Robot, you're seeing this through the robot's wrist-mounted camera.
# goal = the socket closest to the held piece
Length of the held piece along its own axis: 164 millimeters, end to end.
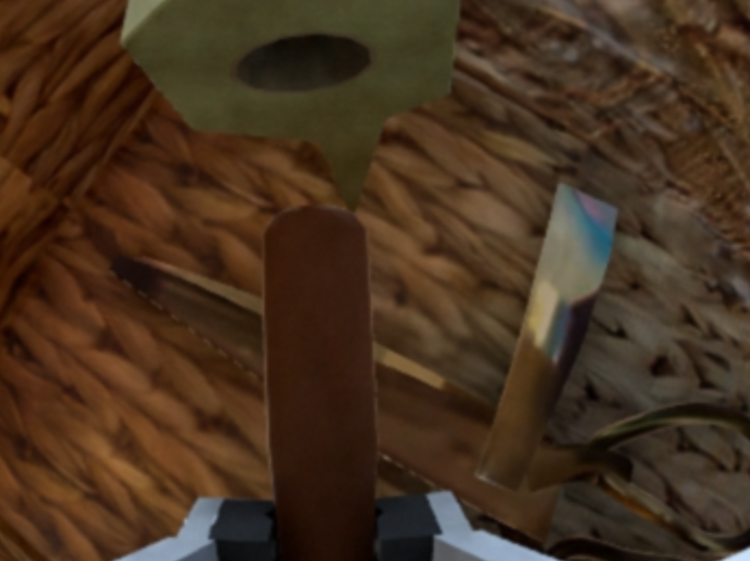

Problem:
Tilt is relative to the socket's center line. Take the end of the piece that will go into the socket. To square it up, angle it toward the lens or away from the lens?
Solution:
Away from the lens
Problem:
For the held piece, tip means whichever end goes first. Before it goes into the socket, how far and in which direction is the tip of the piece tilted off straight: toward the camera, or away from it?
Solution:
15° toward the camera
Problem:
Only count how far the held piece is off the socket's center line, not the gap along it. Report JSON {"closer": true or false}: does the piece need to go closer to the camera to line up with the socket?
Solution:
{"closer": true}
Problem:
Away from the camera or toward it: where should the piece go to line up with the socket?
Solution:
Toward it
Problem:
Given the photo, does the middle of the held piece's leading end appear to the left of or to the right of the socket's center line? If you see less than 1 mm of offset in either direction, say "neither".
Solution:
neither
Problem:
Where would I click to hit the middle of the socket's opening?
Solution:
[301, 65]
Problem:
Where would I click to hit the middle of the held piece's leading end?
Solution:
[312, 208]
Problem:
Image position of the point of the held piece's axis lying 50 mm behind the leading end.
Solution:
[323, 504]
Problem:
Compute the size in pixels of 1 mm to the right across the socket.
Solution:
5.9
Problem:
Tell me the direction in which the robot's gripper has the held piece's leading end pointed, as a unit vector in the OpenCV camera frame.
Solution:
[-0.03, -1.00, -0.04]
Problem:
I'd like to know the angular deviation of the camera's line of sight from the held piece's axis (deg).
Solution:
84°
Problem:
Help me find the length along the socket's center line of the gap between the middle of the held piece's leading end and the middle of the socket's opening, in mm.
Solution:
24.7 mm
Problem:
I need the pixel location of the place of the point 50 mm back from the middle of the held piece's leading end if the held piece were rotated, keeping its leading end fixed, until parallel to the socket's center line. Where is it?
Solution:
[334, 535]
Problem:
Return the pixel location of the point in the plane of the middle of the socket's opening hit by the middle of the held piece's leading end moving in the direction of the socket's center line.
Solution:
[304, 79]
